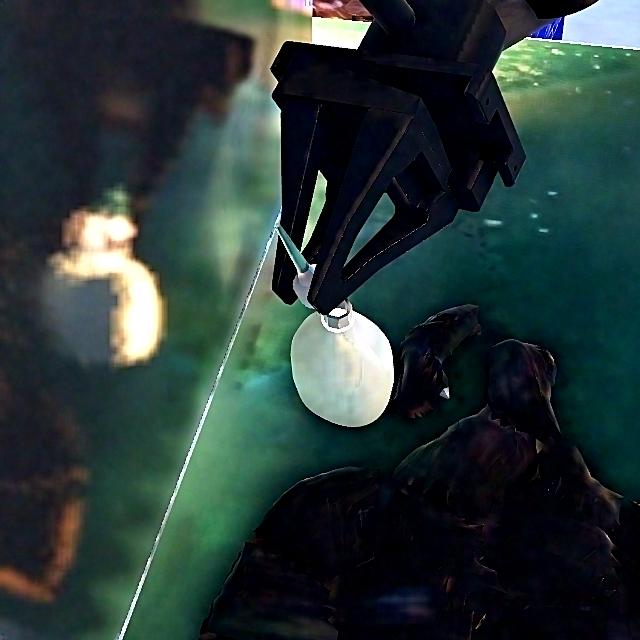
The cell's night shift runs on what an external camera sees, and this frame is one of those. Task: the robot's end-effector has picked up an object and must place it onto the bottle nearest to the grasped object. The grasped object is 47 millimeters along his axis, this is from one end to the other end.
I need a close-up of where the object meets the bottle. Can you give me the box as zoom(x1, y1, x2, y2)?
zoom(260, 230, 370, 340)
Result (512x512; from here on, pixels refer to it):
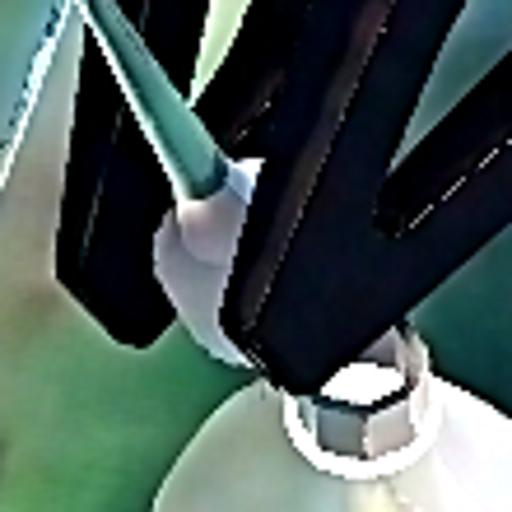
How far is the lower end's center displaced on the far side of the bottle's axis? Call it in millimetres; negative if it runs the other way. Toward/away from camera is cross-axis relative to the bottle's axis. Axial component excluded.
+5.1
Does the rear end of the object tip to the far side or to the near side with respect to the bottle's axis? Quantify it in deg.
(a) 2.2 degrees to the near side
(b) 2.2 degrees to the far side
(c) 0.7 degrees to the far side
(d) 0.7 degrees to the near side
b
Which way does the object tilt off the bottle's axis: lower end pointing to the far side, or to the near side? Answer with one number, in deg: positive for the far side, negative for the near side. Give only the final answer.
-2.2
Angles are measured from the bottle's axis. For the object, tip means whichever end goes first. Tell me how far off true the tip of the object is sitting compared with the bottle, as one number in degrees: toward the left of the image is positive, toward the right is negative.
-15.8°
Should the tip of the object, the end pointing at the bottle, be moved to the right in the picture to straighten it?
No
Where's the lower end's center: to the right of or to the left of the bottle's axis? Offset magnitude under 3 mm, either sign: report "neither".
Left
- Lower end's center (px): (273, 293)
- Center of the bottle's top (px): (359, 359)
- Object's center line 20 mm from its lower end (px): (195, 166)
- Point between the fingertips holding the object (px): (177, 343)
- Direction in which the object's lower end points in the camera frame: [0.34, 0.52, 0.78]
